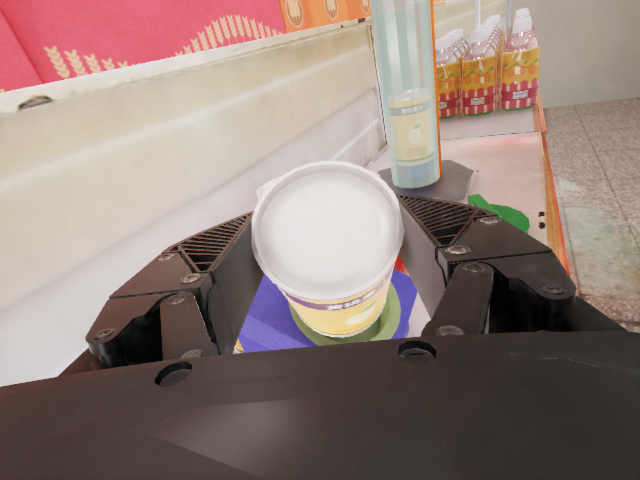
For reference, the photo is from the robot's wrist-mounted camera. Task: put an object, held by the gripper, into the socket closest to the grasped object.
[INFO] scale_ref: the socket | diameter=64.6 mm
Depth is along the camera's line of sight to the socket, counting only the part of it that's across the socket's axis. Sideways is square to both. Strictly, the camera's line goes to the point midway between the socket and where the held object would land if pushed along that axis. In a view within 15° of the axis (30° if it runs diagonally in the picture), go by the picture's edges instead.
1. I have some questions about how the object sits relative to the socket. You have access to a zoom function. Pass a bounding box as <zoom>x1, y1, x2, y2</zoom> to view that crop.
<zoom>200, 130, 490, 420</zoom>
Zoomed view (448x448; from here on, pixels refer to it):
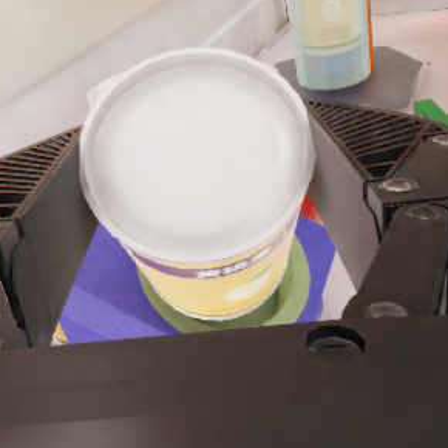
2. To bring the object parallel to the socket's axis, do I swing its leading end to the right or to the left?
left
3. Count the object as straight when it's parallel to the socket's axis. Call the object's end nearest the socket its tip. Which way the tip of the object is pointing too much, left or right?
It points too much to the right.
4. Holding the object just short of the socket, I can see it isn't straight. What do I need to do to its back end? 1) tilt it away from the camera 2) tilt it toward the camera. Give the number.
1
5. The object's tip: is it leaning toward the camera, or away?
away
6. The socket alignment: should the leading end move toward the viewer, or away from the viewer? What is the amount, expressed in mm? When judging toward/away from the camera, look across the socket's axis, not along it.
7.7 mm away
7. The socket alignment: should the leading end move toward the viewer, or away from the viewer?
away
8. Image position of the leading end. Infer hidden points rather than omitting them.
(214, 245)
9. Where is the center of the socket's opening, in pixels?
(224, 260)
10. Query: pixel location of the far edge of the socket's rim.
(245, 209)
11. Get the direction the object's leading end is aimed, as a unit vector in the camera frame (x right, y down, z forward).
[0.11, 0.41, 0.91]
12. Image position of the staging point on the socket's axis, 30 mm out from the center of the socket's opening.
(240, 224)
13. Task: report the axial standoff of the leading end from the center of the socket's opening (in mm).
19.8
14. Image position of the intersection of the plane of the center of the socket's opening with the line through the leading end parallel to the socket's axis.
(205, 268)
